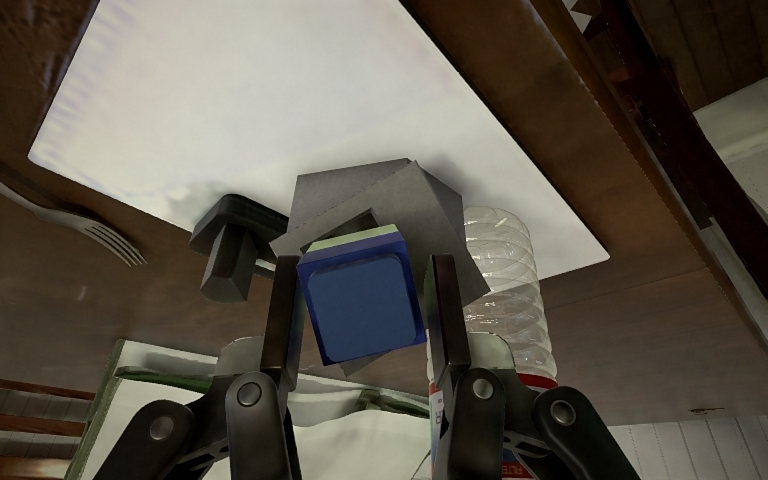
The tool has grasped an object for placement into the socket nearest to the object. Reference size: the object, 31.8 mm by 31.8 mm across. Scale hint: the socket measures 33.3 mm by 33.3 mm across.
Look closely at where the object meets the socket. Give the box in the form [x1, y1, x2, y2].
[230, 140, 500, 410]
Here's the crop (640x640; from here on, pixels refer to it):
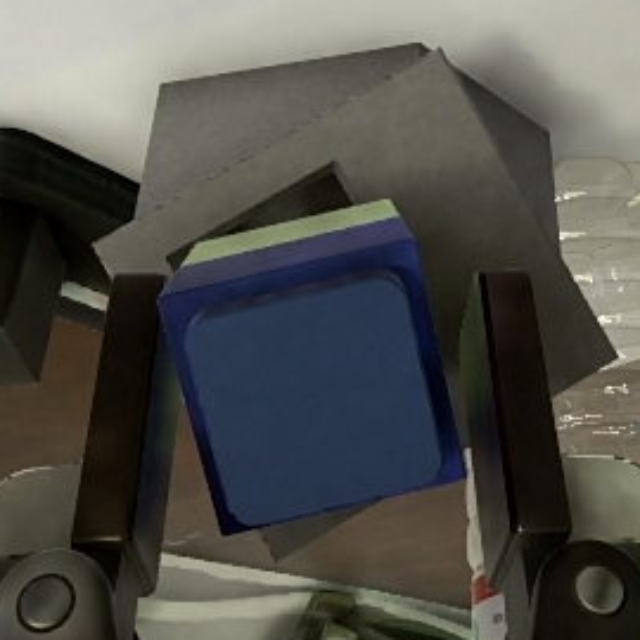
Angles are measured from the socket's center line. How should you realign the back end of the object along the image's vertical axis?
Tilt it up
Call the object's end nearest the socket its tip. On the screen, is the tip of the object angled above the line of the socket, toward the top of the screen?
Yes
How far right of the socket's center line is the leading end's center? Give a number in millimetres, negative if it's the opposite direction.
+2.6
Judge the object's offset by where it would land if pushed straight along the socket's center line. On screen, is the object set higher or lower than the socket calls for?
lower
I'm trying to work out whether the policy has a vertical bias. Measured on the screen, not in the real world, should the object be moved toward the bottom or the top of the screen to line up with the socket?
Top
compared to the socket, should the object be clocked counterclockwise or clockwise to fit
counterclockwise
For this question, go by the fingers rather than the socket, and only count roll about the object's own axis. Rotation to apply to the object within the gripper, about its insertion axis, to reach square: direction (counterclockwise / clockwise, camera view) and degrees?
clockwise, 13°
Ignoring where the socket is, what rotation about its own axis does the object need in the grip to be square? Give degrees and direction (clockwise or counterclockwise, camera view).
13° clockwise
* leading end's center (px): (315, 314)
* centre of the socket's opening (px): (300, 292)
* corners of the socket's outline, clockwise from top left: (164, 256), (336, 158), (434, 328), (263, 428)
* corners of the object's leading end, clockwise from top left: (195, 242), (389, 197), (430, 383), (243, 427)
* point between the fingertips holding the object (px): (324, 297)
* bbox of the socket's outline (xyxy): [164, 158, 434, 428]
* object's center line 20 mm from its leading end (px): (315, 349)
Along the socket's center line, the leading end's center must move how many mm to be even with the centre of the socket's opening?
Unclear when looking along the axis: probably 0 to 10 mm. A side view would help.
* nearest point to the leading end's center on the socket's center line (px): (299, 294)
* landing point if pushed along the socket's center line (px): (315, 312)
